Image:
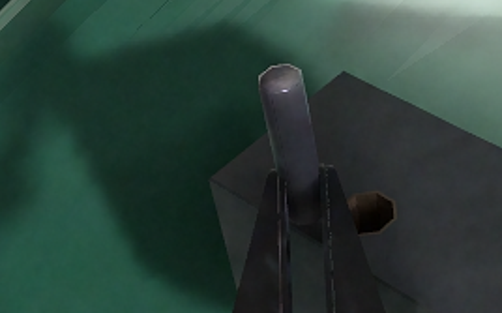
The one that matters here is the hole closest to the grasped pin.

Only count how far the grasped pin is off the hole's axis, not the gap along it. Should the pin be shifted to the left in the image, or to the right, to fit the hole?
It should be shifted to the right.
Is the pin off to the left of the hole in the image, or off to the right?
It's off to the left.
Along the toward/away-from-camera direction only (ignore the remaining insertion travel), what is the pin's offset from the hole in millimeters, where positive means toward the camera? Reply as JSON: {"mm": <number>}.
{"mm": 2}
